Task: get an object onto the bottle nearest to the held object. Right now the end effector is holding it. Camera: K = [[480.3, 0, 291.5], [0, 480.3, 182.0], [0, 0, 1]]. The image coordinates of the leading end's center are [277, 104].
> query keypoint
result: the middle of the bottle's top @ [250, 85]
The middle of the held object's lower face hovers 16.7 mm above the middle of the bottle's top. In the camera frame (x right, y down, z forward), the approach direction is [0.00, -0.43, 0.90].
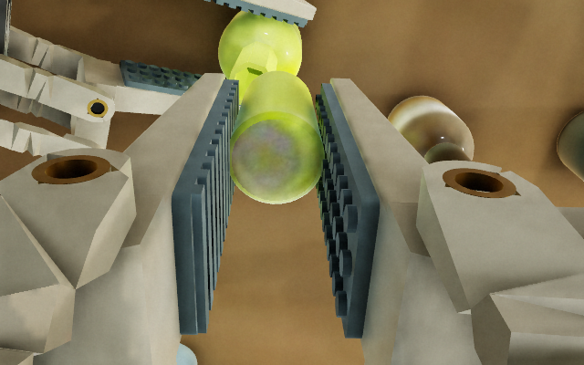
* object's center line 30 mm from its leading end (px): [276, 148]
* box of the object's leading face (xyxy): [243, 69, 312, 137]
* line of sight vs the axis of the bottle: 15 degrees
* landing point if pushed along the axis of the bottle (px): [279, 87]
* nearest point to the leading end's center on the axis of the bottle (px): [245, 102]
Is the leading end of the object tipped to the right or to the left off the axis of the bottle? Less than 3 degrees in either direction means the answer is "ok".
ok
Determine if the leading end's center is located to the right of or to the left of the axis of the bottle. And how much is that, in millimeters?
right, 8 mm
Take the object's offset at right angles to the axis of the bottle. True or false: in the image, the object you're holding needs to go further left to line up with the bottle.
True
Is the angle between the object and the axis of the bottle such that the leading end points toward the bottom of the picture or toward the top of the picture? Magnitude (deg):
down, 1 degree
